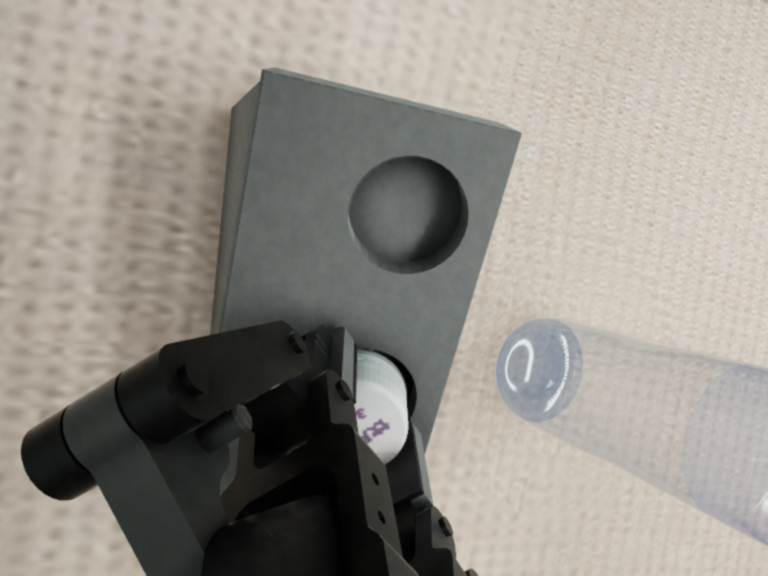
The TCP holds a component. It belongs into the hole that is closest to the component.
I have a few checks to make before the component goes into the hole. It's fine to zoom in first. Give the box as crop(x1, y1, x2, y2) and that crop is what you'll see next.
crop(270, 250, 500, 480)
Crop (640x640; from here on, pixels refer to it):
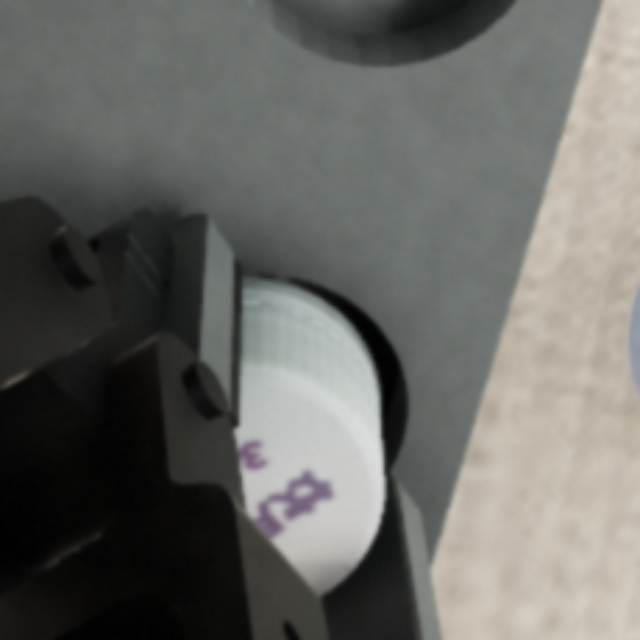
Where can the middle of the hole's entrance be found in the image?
[256, 412]
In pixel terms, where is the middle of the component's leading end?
[238, 402]
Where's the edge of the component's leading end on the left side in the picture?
[97, 406]
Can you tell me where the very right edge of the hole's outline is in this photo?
[408, 407]
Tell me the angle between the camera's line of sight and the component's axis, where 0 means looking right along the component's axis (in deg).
30°
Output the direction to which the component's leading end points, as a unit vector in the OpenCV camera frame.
[-0.04, -0.35, 0.94]
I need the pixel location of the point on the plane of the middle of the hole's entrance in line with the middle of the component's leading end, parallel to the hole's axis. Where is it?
[238, 386]
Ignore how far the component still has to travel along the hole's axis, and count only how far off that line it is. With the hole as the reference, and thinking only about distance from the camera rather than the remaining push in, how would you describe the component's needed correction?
Further from the camera
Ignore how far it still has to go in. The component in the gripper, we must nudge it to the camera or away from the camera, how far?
Away from the camera, 3.4 mm.
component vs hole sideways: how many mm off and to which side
1.9 mm, left
